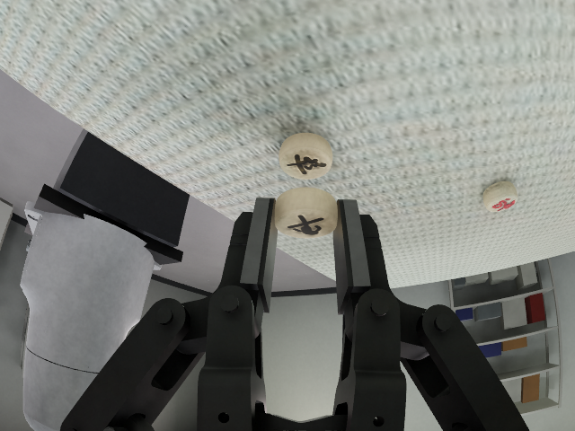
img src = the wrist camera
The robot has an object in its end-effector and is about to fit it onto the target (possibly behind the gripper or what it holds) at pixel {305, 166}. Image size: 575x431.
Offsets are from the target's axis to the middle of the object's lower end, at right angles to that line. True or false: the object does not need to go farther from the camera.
False
